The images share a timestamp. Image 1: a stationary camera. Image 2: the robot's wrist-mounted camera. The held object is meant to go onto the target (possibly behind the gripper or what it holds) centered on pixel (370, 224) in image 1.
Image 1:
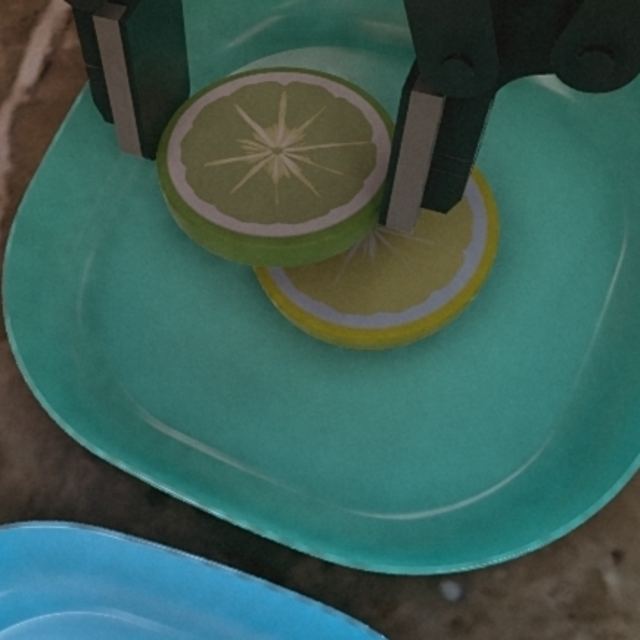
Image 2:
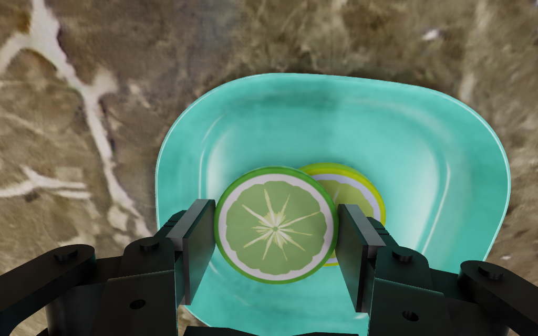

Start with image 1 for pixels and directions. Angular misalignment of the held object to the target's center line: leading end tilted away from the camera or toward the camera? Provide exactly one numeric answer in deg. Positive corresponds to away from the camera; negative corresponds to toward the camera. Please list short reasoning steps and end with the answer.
Leading end at (277,177)
10 mm back along its center line: (277,143)
If it were straight, that would be at (272,151)
The difference has a component of 7.5 px away from the camera
At about 4.18 px/mm, that's 7.5 / 4.18 = 1.8 mm
Its rear end leans asin(1.8 / 10) = 10° that way, so its leading end points toward the camera
Final answer: -10
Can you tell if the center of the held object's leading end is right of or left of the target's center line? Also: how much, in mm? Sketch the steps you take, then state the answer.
Leading end at (277,177), target at (370,224)
Gap along the axis ≈ 5.1 mm
Pushed straight on, it lands at (279,190)
Its miss has a component of 87.0 px left
Scale that way ≈ 4.74 px/mm
Offset = 87.0 / 4.74 = 18.4 mm
Final answer: left, 18.4 mm
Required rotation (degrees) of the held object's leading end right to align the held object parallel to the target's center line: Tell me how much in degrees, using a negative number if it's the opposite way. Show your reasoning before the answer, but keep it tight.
Leading end at (277,177)
10 mm back along its center line: (277,143)
If it were straight, that would be at (272,151)
The difference has a component of 5.1 px right
At about 4.96 px/mm, that's 5.1 / 4.96 = 1.0 mm
Its rear end leans asin(1.0 / 10) = 6° that way, so its leading end points left
Final answer: 6
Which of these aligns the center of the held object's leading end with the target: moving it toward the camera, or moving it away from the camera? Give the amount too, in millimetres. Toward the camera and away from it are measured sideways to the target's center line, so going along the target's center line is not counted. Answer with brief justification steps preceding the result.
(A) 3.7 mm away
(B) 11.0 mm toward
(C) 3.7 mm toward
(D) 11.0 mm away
Image 1: leading end at (277,177), target at (370,224)
Image 2: leading end at (276,220), target at (325,222)
Let g be the gap along the axis, d the offset away from image 1's camera, and s the offset to the right in image 1
s ≈ -18.4 mm
In image 1 it looks 10.4 mm out along the axis: 0.48 g + 0.87 d + 0.09 s = 10.4
In image 2 it looks -2.9 mm out along the axis: 0.58 g - 0.8 d - 0.16 s = -2.9
Solving: g = 5.1 mm, d = 11.0 mm
Final answer: B
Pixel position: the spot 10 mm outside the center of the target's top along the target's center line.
(370,200)
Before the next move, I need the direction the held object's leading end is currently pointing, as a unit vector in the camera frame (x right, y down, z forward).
[0.10, 0.52, 0.85]
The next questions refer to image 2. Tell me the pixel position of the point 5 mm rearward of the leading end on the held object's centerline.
(275,225)
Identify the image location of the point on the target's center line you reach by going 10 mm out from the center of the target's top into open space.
(327,236)
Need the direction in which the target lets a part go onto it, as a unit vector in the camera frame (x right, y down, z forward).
[0.08, -0.42, 0.90]
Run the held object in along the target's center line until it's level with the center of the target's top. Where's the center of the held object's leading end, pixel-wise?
(276,214)
